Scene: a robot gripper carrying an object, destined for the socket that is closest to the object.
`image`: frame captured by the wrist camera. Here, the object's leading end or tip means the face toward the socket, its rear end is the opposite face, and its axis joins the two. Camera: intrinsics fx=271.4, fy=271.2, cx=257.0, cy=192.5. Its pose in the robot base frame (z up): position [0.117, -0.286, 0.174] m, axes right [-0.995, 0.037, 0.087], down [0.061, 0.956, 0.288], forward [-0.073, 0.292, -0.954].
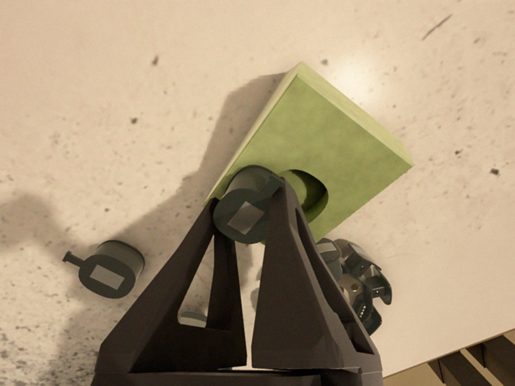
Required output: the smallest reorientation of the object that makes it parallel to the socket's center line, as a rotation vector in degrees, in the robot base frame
[1, -1, 0]
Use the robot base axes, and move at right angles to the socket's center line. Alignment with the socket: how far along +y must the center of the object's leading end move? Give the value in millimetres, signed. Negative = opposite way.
5
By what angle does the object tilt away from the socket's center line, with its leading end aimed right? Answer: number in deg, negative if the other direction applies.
1
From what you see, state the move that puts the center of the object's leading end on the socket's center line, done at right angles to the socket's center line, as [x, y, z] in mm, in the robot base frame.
[-18.3, 4.6, 4.2]
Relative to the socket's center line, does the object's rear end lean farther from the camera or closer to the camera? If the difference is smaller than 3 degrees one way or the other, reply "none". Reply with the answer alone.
none
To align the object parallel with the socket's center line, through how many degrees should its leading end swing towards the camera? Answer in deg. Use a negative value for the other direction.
-2
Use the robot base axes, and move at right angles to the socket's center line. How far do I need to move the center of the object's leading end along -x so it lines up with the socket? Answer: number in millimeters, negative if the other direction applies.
18
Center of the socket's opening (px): (291, 201)
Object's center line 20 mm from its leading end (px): (245, 218)
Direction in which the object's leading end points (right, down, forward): [0.21, -0.58, 0.79]
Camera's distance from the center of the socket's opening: 14.0 cm
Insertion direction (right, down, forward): [0.19, -0.56, 0.80]
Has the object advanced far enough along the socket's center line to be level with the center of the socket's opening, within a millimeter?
Yes
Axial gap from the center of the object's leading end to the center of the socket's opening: 0 mm
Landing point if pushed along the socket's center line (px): (255, 192)
